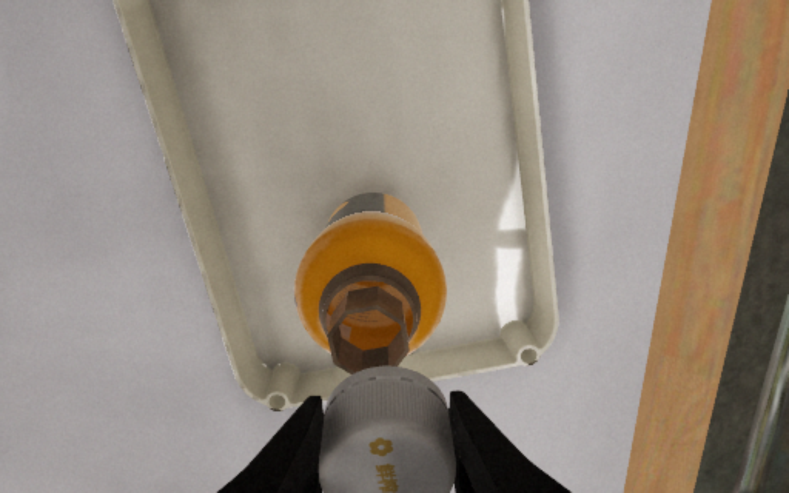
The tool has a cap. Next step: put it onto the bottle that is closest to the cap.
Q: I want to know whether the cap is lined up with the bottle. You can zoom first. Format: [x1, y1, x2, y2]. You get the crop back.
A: [240, 203, 530, 493]
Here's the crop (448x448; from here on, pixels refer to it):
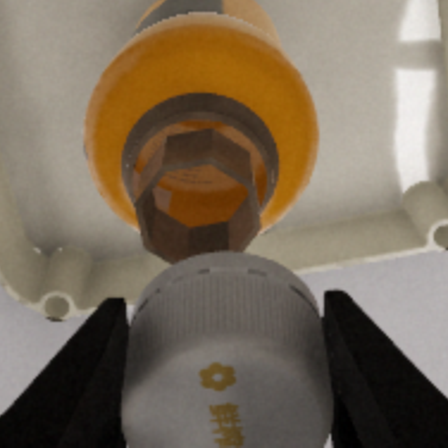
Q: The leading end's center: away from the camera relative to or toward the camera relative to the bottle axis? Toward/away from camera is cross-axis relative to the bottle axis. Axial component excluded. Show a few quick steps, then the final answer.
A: Leading end at [226, 328], bottle at [198, 216]
Gap along the axis ≈ 28.1 mm
Pushed straight on, it lands at [224, 240]
Its miss has a component of 23.6 px away from the camera
Scale that way ≈ 4.49 px/mm
Offset = 23.6 / 4.49 = 5.3 mm
Answer: away
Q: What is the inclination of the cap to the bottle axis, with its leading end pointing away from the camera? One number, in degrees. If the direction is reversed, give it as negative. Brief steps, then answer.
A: Leading end at [226, 328]
10 mm back along its center line: [226, 376]
If it were straight, that would be at [227, 369]
The difference has a component of 6.8 px away from the camera
At about 5.61 px/mm, that's 6.8 / 5.61 = 1.2 mm
Its tail end leans asin(1.2 / 10) = 7° that way, so its leading end points toward the camera
Answer: -7
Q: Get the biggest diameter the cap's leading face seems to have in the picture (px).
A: 191 px
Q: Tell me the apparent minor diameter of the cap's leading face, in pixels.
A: 147 px
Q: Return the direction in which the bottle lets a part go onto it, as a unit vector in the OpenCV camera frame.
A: [-0.03, -0.28, 0.96]
